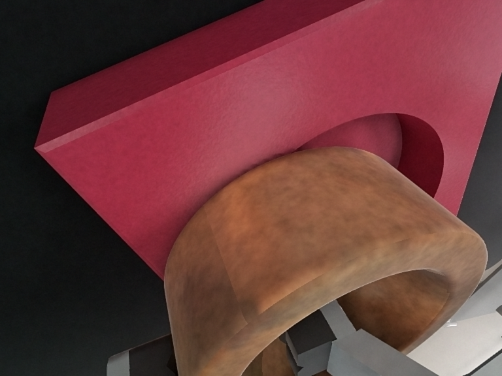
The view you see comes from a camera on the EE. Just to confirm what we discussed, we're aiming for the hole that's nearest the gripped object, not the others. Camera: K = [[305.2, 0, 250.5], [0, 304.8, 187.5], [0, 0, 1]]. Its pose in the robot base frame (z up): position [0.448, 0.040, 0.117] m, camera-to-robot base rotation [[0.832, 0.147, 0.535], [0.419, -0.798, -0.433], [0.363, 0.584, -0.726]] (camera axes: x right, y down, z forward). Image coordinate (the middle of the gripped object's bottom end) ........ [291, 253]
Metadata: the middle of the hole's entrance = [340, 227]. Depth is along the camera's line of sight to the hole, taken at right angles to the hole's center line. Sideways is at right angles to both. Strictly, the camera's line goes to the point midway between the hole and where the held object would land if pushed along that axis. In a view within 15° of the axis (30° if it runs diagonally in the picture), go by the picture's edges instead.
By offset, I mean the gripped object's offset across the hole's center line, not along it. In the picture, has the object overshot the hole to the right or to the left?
It has overshot to the left.
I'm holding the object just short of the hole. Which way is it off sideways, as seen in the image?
Left.
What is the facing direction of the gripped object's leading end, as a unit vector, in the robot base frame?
[0.02, 0.01, -1.00]
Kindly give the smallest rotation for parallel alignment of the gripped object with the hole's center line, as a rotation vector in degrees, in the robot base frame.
[-1, 1, 0]
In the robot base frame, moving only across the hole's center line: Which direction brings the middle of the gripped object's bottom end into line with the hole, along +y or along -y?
+y
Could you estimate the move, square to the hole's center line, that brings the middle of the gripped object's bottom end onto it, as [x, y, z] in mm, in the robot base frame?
[14.3, 11.6, 0.0]
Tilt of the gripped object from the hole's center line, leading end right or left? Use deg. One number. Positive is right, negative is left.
+1
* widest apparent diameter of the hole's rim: 256 px
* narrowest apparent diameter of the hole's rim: 141 px
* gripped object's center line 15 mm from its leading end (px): [314, 293]
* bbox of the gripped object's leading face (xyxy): [164, 144, 397, 327]
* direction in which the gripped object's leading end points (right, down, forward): [-0.34, -0.59, 0.73]
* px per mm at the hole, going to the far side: 1.7
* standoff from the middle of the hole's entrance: 1 mm
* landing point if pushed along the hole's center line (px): [289, 251]
